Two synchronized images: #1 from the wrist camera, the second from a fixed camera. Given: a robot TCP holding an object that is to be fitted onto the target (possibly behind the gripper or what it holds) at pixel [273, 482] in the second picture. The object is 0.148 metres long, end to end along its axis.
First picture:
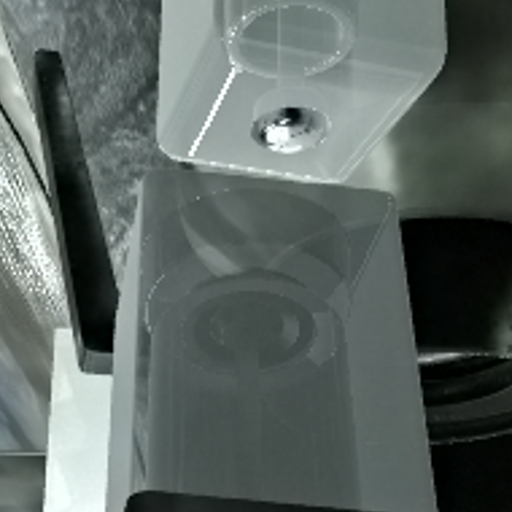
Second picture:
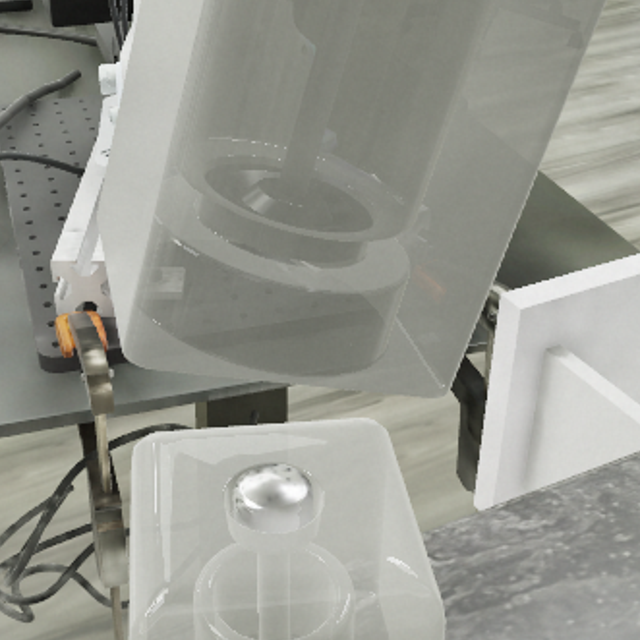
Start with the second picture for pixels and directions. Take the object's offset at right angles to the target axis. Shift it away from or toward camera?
Toward
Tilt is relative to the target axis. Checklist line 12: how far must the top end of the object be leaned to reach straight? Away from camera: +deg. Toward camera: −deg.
-5°
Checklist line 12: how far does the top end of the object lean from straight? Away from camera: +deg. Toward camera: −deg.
5°
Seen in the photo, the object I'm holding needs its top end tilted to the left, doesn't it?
Yes
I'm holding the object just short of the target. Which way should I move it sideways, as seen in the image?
Right.
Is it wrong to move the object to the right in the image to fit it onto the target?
No
